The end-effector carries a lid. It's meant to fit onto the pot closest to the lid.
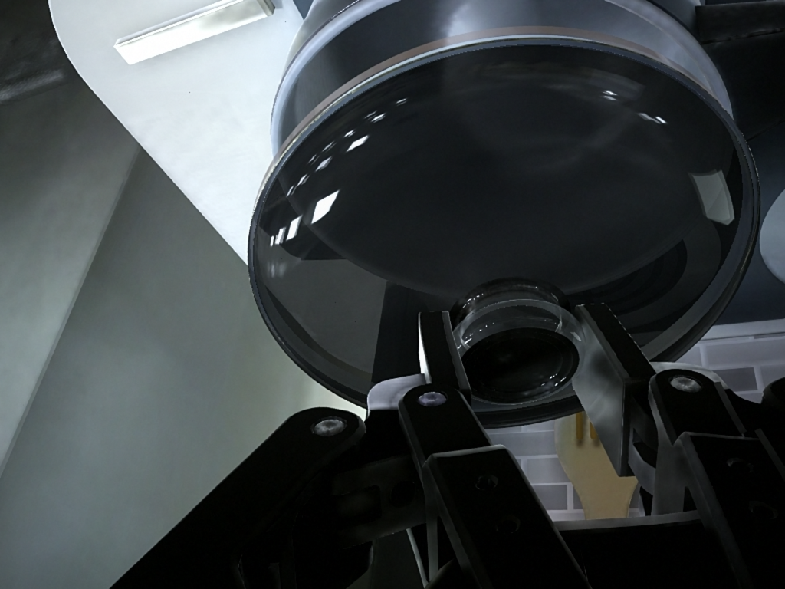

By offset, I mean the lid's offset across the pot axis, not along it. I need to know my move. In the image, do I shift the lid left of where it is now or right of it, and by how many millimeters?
Left of it, 2.2 mm
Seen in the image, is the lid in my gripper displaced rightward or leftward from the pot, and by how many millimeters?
Rightward, 2.2 mm
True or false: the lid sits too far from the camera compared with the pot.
False
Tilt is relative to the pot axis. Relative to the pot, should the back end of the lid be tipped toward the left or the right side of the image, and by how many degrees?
Toward the left side, 9 degrees
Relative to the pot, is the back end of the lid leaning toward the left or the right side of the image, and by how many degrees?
Toward the right side, 9 degrees
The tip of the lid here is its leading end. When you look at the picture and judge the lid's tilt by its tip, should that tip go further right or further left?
The tip should go further right.
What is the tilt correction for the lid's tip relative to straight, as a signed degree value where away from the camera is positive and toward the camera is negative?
-9°
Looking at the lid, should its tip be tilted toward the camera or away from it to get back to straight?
toward
